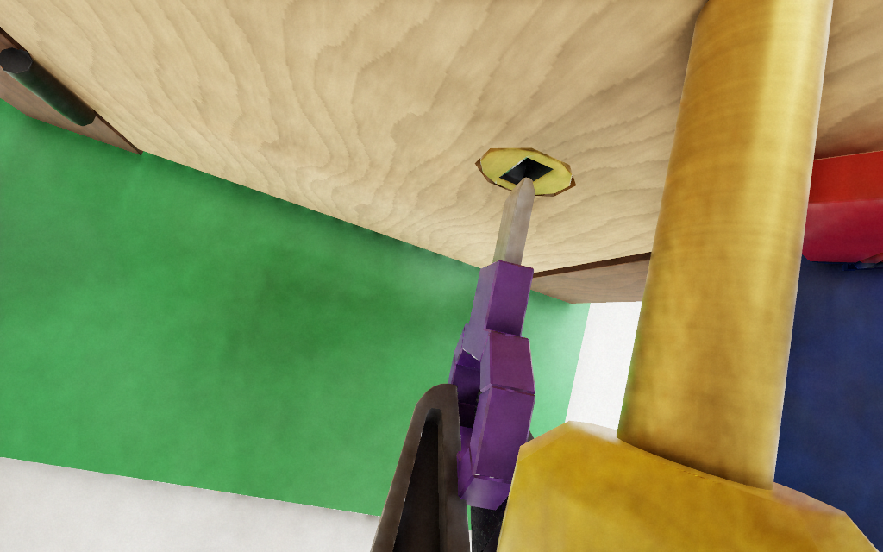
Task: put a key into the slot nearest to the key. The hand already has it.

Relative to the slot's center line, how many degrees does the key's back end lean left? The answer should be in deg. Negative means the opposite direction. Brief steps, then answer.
Leading end at (521, 184)
50 mm back along its center line: (463, 473)
If it were straight, that would be at (443, 475)
The difference has a component of 19.0 px right
At about 6.31 px/mm, that's 19.0 / 6.31 = 3.0 mm
Its back end leans asin(3.0 / 50) = 3° that way, so its leading end points left
Answer: -3
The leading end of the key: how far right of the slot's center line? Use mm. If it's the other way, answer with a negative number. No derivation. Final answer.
+0.1
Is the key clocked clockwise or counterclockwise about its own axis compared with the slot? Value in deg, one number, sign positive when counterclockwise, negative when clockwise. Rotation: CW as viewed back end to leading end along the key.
+12
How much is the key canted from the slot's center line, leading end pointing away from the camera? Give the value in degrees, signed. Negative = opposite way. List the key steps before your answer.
If it were straight, the key would be seen about 66° from end-on
It's seen about 70° from end-on
Its back end leans 70 - 66 = 4° farther from the camera, so its leading end points closer to the camera
Answer: -4
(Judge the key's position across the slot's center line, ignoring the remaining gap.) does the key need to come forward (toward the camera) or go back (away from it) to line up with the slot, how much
back, 8.4 mm
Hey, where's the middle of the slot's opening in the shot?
(524, 173)
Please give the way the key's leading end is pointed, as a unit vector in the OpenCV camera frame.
[0.21, -0.97, 0.09]
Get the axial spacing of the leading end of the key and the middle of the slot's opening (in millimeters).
6.1 mm
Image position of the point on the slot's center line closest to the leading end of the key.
(516, 201)
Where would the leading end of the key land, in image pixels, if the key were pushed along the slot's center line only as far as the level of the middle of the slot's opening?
(530, 153)
